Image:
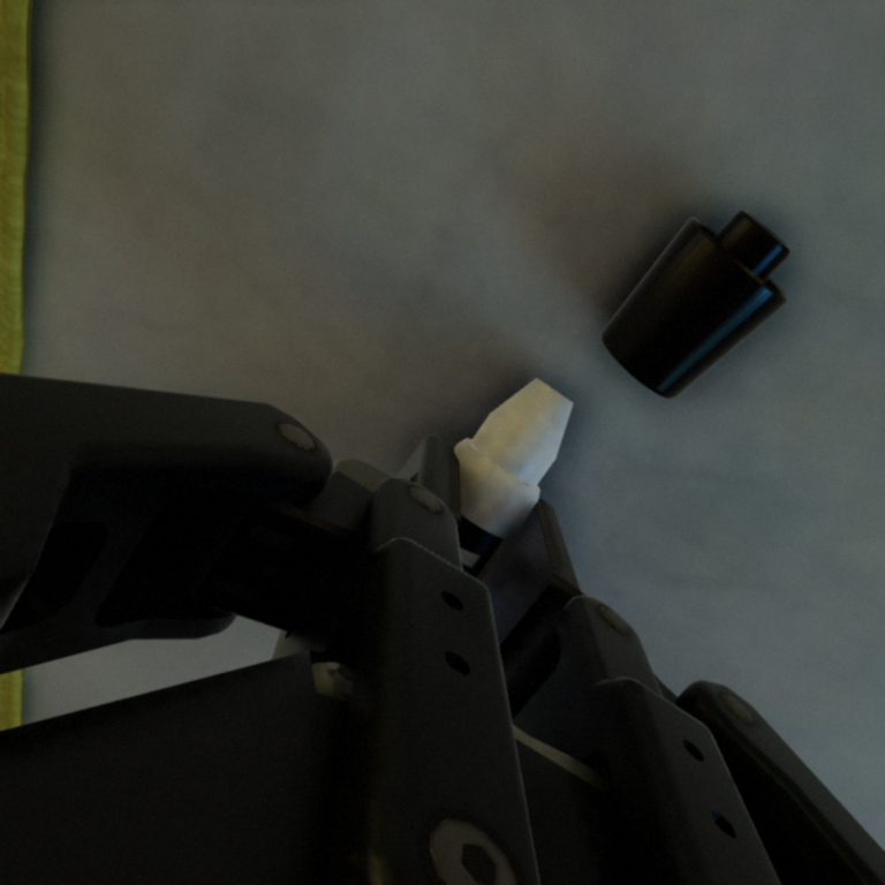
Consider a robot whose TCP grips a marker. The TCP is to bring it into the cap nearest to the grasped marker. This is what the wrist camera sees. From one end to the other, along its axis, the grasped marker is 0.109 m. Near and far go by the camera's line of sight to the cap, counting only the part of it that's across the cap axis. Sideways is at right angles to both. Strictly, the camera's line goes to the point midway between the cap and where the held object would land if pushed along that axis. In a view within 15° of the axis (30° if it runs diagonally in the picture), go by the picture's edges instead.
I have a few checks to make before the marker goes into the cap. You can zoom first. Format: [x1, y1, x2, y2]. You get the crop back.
[400, 170, 770, 540]
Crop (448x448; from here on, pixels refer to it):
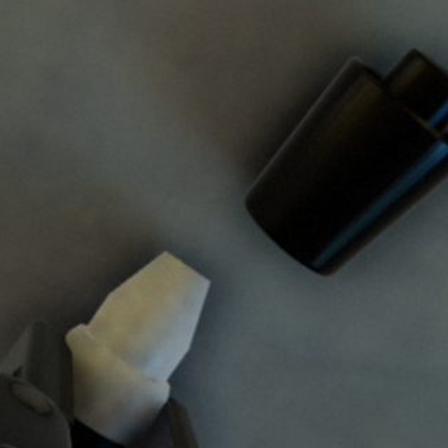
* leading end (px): (187, 266)
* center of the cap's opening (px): (288, 235)
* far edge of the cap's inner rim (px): (295, 225)
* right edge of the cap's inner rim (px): (329, 271)
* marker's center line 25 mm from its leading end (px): (92, 401)
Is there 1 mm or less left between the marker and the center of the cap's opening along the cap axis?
no
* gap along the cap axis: 13.7 mm
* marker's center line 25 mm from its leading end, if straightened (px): (88, 376)
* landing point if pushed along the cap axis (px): (250, 196)
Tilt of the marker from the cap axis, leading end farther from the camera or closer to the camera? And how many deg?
farther, 19 degrees
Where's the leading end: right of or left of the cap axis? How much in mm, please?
left, 7.5 mm
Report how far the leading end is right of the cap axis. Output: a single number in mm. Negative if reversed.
-7.5
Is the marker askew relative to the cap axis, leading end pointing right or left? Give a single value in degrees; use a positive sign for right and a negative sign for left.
-7
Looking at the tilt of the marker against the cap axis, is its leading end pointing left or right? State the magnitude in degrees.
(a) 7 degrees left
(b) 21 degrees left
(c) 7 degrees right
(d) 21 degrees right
a
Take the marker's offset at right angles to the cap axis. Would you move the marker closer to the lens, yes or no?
Yes
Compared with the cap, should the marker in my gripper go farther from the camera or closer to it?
It should go closer to the camera.
